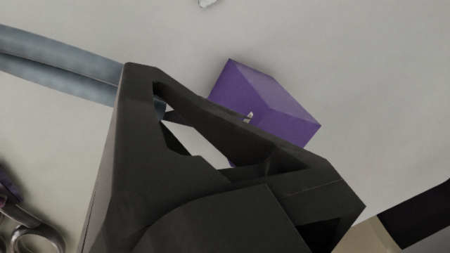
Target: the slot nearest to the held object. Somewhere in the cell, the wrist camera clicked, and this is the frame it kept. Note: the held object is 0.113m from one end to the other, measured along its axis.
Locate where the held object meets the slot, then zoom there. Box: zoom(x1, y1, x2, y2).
zoom(200, 70, 300, 170)
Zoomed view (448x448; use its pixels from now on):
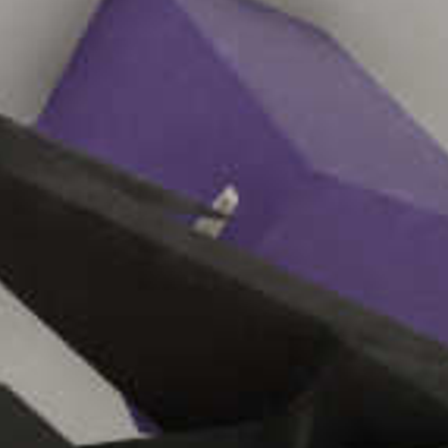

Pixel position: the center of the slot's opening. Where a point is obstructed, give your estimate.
(191, 253)

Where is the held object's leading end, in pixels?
(202, 262)

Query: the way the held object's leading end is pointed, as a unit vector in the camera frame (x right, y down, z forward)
[0.85, 0.28, 0.44]

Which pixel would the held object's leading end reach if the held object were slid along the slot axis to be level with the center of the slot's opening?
(241, 272)

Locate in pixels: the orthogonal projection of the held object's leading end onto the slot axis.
(154, 243)

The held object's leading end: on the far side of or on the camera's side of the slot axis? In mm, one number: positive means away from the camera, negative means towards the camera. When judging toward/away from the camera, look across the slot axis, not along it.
-10.5

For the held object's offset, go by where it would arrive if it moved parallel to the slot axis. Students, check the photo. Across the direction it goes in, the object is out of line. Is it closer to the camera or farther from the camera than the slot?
Closer

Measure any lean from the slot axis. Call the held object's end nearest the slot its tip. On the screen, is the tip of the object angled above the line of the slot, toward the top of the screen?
No

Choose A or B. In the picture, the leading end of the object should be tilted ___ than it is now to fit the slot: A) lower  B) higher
B

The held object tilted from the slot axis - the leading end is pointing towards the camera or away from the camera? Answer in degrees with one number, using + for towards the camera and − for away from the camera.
6.1

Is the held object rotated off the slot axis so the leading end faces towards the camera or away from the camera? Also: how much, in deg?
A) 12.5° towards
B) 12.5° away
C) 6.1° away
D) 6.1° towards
D
